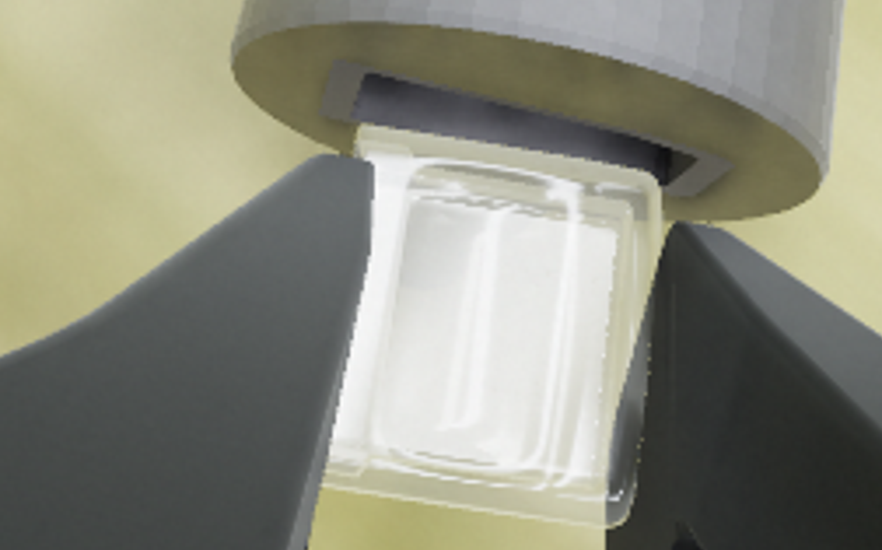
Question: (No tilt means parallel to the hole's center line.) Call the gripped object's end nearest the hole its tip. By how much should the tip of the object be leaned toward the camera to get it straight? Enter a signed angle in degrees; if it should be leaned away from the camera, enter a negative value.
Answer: -1.5°
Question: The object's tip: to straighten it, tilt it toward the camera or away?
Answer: Away, by 1.5°.
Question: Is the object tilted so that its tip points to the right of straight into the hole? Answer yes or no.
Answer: no
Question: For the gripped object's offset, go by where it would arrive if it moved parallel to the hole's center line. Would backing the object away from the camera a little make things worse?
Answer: No
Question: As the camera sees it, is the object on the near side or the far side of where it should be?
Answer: the near side
